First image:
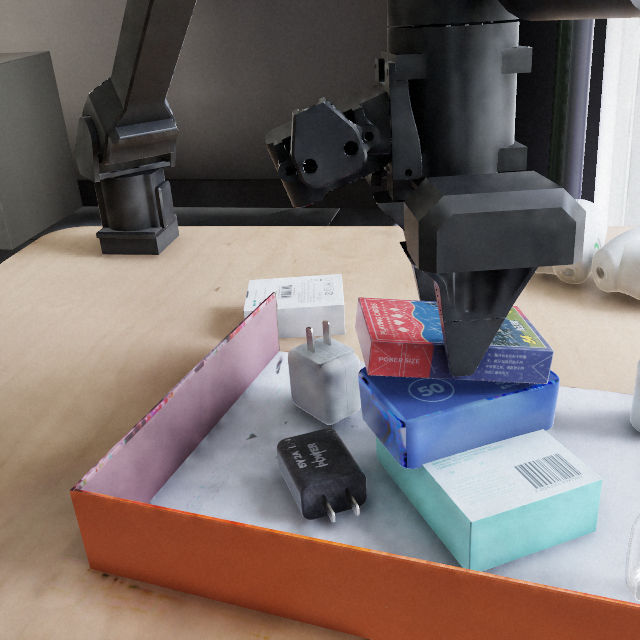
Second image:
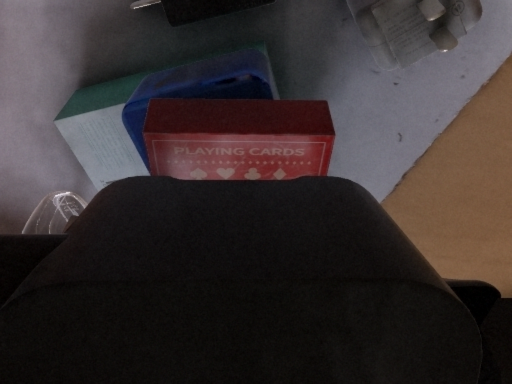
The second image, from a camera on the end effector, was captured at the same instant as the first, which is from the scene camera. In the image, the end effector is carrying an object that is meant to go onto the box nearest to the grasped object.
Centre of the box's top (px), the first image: [456, 373]
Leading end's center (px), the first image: [445, 354]
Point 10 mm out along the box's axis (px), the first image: [456, 356]
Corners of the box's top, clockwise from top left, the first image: [352, 368], [500, 331], [567, 379], [402, 424]
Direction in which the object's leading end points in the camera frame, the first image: [-0.08, 0.93, 0.37]
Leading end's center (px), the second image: [238, 189]
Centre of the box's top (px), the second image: [225, 184]
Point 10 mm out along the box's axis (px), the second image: [223, 200]
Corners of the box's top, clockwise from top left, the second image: [112, 108], [265, 69], [314, 246], [196, 266]
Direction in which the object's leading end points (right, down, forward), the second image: [-0.03, -0.74, 0.67]
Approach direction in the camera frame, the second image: [0.02, -0.63, 0.78]
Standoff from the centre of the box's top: 8 mm
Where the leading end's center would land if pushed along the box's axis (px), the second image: [239, 176]
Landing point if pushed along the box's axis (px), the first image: [445, 368]
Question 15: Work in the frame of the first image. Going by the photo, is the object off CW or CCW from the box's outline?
It's off 17° CW.
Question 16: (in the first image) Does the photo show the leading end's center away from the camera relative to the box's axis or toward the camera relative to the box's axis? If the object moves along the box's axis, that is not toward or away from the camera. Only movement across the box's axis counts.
Away
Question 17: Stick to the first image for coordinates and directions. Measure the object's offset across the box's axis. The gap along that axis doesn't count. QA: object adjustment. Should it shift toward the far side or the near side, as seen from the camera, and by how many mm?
Near side, 5 mm
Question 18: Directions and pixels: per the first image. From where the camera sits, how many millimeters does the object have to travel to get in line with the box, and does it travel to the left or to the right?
6 mm, to the right
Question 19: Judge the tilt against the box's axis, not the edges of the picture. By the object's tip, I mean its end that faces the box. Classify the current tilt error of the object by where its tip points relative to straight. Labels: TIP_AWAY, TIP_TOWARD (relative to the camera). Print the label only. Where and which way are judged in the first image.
TIP_TOWARD
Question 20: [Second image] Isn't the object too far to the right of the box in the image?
Yes
